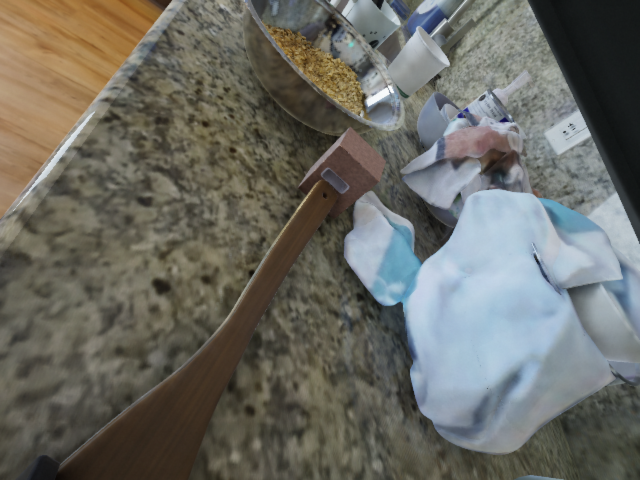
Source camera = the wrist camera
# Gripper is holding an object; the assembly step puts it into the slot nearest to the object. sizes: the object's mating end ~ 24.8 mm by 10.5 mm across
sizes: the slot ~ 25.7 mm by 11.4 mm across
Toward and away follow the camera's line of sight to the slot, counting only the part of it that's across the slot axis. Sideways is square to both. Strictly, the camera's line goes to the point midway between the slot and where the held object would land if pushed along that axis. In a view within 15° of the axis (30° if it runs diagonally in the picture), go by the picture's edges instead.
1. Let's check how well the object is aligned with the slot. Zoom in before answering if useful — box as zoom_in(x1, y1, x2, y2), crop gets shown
zoom_in(270, 150, 370, 250)
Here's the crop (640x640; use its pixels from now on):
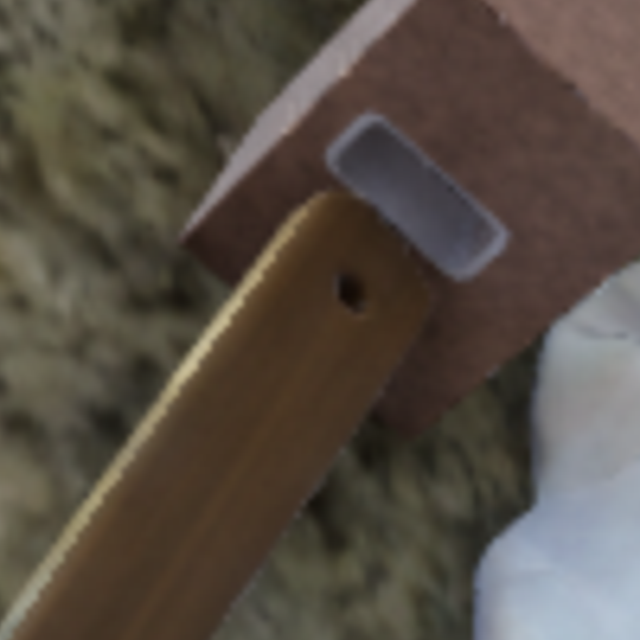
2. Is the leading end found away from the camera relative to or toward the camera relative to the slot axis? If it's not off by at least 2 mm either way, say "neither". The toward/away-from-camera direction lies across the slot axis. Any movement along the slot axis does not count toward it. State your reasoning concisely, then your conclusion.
Leading end at [374, 243], slot at [416, 198]
Gap along the axis ≈ 1.9 mm
Pushed straight in, it lands at [377, 237]
Its miss has a component of 52.4 px away from the camera
Scale that way ≈ 5.63 px/mm
Offset = 52.4 / 5.63 = 9.3 mm
Answer: away
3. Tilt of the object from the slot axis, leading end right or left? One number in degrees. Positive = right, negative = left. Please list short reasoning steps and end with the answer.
Leading end at [374, 243]
50 mm back along its center line: [250, 426]
If it were straight, that would be at [275, 433]
The difference has a component of 24.6 px left
At about 7.48 px/mm, that's 24.6 / 7.48 = 3.3 mm
Its rear end leans asin(3.3 / 50) = 4° that way, so its leading end points right
Answer: +4
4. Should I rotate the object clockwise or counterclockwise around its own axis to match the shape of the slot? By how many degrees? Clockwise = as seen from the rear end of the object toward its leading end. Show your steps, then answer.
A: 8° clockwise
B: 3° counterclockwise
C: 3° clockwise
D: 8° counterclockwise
Across its leading end, its midline runs from [337, 199] to [410, 287]
Matched to the slot, that would run from [332, 203] to [415, 283]
So it's rolled about 8° clockwise
Answer: D
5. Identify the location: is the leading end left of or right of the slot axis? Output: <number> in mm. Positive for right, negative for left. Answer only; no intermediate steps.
-2.5
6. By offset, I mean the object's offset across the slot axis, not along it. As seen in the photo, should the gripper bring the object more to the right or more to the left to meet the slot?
It should bring it more to the right.
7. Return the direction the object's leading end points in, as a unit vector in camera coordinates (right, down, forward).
[0.35, -0.60, 0.72]
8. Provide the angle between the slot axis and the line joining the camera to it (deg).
33°
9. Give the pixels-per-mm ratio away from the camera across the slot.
5.7
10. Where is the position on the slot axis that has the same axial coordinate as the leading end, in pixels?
[412, 204]
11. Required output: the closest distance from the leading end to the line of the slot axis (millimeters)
9.6 mm
